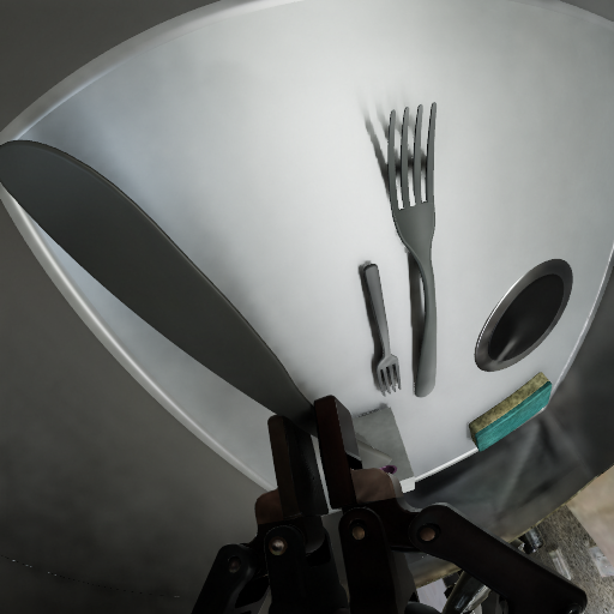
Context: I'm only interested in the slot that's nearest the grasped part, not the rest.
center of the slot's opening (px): (378, 473)
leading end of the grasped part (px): (380, 465)
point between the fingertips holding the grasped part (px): (307, 414)
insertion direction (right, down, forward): [0.29, 0.72, 0.63]
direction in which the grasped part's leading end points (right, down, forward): [0.43, 0.59, 0.69]
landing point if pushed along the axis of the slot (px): (380, 465)
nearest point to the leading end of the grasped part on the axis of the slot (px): (378, 473)
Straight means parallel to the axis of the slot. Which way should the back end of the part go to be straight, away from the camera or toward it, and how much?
Away from the camera, 6 degrees.
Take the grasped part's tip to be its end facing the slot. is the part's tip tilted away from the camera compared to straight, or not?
yes
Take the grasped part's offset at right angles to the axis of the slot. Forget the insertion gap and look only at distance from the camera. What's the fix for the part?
Move it toward the camera.
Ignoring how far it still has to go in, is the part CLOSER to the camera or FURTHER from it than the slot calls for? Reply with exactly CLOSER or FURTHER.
FURTHER
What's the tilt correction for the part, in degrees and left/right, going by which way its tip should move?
10° left
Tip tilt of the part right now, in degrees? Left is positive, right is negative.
-10°
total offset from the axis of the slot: 5.7 mm
